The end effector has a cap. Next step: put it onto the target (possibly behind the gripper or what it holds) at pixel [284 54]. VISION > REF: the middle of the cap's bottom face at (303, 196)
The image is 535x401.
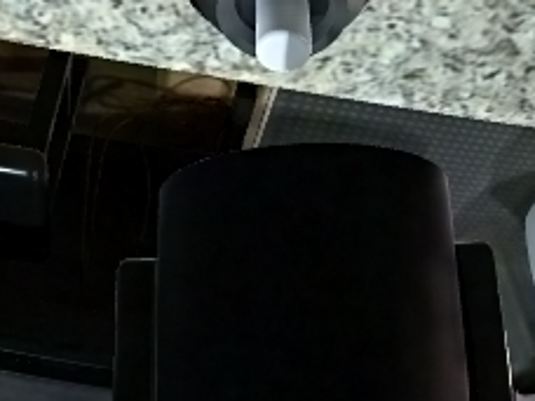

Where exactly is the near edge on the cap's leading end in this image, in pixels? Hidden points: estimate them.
(302, 142)
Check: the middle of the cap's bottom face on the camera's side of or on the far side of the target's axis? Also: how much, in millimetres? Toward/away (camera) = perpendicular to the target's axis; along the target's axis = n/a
Far side, 2.0 mm
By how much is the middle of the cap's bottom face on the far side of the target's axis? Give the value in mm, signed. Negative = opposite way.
2.0
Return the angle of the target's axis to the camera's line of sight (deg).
42°
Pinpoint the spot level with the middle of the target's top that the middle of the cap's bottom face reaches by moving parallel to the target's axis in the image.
(296, 60)
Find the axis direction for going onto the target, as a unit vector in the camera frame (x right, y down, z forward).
[-0.01, -0.66, 0.75]
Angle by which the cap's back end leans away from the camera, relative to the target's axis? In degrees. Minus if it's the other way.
19
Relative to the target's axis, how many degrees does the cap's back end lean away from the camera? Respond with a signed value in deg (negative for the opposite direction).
19
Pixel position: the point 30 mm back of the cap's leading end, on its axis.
(310, 363)
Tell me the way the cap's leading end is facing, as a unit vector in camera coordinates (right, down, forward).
[-0.02, -0.87, 0.49]
